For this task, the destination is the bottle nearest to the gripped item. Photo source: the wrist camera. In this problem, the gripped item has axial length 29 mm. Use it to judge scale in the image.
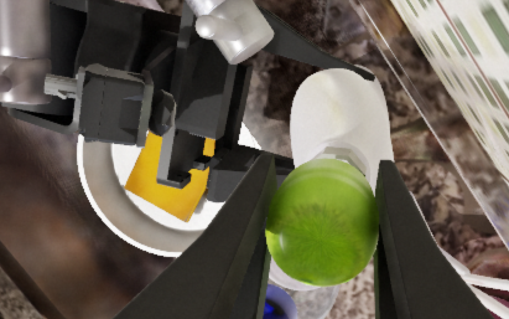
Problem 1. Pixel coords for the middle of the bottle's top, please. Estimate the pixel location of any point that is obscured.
(333, 185)

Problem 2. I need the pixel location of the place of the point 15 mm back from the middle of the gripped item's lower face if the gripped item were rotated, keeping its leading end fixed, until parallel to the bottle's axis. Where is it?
(318, 225)

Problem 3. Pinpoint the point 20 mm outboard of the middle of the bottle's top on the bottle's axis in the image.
(325, 204)

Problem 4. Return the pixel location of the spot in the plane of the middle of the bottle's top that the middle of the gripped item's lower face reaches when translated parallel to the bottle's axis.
(334, 184)

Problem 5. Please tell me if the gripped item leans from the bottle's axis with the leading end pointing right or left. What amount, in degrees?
3 degrees left

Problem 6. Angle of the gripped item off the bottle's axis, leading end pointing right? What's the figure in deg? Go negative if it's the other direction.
-3

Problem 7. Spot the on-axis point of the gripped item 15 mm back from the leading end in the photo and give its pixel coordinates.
(323, 222)

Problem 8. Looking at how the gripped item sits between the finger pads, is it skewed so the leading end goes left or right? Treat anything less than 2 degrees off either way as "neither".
neither

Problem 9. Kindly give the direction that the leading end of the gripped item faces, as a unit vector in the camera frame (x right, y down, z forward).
[0.04, -0.18, 0.98]

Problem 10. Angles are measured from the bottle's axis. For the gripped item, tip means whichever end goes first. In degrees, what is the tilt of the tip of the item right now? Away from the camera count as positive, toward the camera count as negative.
+4°

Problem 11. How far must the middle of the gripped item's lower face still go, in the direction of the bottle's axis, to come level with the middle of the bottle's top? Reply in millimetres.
23.2 mm

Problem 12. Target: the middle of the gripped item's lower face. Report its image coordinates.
(325, 206)
